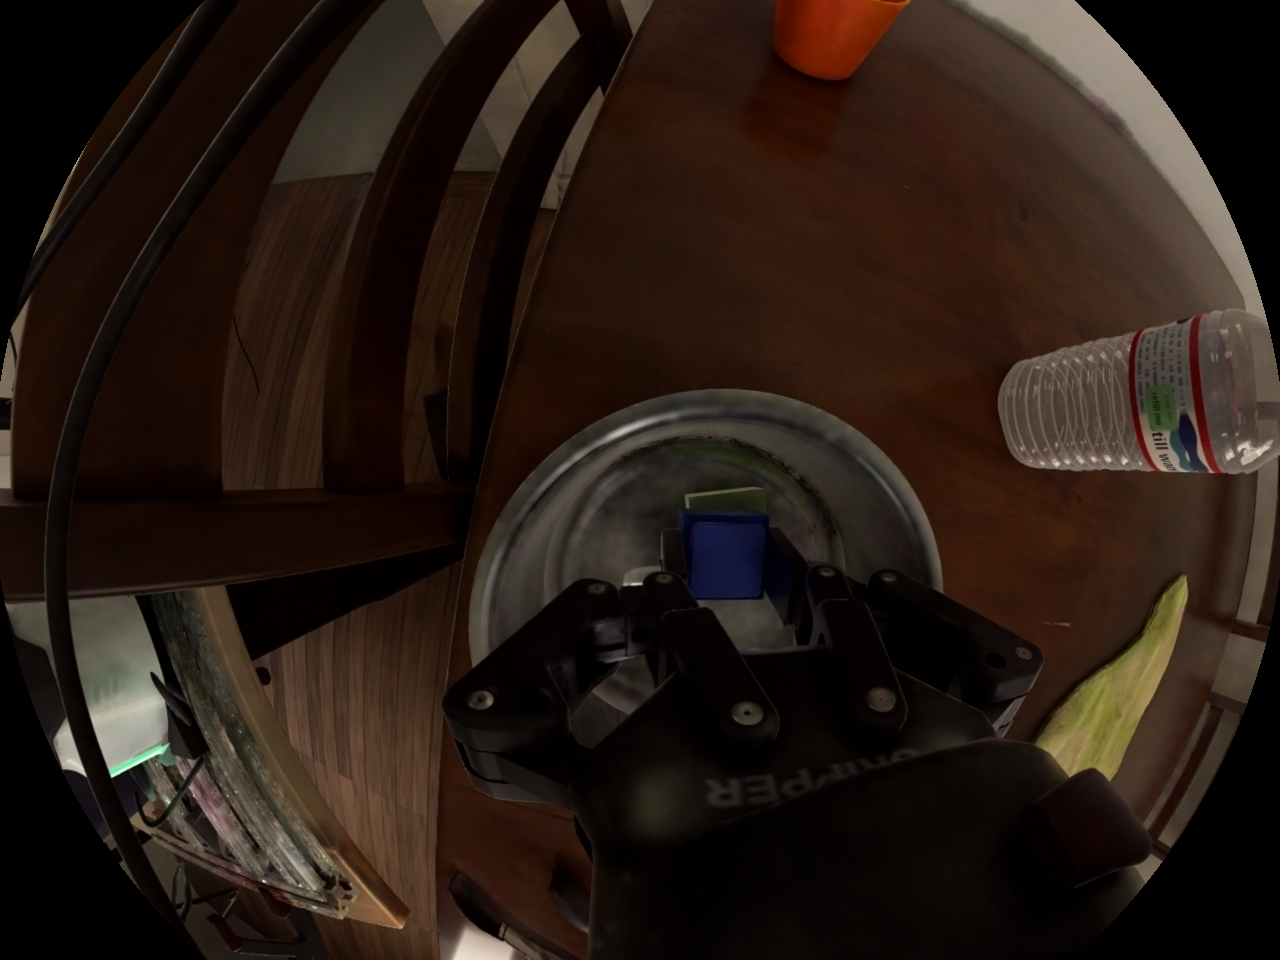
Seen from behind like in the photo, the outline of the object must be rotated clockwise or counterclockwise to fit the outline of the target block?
counterclockwise
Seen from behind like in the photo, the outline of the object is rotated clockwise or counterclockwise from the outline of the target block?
clockwise
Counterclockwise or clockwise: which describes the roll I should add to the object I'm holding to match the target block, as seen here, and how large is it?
Counterclockwise, 8.1°.
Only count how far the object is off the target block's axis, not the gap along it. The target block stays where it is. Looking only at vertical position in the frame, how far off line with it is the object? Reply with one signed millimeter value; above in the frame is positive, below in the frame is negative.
-6.3 mm
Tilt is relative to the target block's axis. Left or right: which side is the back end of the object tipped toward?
Right
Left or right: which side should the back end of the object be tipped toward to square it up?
Left
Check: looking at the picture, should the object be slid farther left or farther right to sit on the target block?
Farther right
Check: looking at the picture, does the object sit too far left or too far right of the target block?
Too far left
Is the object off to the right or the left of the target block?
It's off to the left.
